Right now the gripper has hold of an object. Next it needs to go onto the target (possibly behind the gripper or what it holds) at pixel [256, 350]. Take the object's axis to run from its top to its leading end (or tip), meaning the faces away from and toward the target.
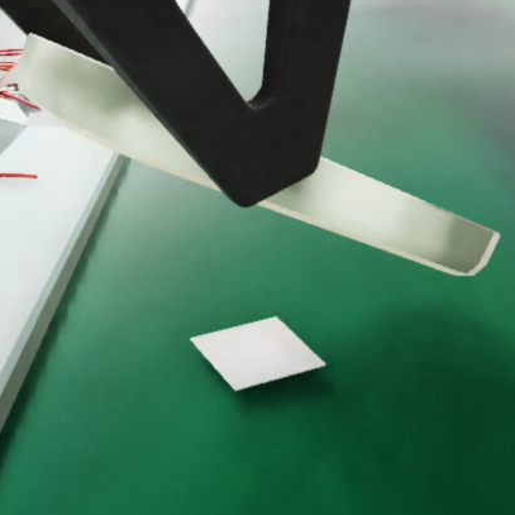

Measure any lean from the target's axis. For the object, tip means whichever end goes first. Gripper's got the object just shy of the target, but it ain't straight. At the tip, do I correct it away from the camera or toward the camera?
Away
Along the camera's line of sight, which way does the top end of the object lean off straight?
Away from the camera
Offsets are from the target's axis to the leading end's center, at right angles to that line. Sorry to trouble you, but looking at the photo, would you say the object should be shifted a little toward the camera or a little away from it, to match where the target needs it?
away
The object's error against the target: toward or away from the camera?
Toward
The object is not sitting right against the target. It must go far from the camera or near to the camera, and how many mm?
Far from the camera, by 1.4 mm.
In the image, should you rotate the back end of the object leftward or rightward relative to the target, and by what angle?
Leftward, 23°
